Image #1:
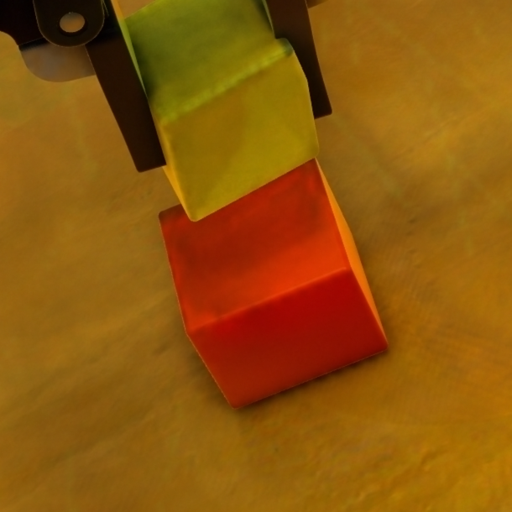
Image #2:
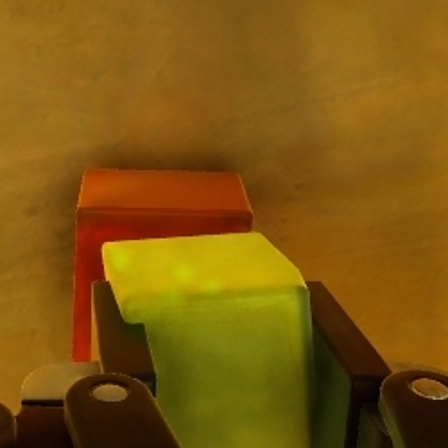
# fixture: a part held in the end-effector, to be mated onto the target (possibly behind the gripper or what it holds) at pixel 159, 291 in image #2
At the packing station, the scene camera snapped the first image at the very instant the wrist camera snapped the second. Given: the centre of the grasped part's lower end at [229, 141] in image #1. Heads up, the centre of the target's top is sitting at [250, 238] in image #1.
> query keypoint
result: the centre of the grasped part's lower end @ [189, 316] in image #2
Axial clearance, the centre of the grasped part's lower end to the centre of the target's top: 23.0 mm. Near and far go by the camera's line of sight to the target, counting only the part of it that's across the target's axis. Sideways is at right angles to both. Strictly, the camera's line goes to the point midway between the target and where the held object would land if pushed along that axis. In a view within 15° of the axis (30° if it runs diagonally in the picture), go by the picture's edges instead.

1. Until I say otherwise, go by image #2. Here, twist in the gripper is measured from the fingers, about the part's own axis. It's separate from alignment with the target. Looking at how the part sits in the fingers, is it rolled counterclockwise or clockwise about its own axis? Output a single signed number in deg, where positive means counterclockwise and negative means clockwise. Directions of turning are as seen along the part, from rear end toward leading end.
+9.0

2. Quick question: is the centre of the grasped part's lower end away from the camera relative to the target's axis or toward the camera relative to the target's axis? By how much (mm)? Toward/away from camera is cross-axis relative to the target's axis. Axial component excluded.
Toward, 4.6 mm

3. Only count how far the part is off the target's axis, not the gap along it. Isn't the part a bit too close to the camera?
Yes

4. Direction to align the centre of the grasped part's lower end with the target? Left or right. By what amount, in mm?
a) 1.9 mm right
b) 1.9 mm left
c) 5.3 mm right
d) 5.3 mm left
d

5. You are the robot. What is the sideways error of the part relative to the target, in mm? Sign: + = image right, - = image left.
+5.3 mm

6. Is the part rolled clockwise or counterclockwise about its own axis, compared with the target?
Counterclockwise

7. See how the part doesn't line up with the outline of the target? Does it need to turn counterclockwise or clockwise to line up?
clockwise

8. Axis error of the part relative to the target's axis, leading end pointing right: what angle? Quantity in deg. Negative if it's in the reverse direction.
-0.1
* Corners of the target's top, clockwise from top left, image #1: [152, 211], [312, 148], [354, 267], [185, 334]
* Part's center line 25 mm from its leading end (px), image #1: [188, 55]
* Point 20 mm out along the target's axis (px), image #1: [219, 177]
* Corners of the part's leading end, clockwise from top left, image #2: [100, 241], [262, 223], [275, 389], [123, 403]
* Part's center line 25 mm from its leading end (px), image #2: [201, 382]
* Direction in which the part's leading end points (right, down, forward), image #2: [0.08, -0.31, 0.95]
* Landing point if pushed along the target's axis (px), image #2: [181, 268]
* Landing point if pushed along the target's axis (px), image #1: [264, 213]
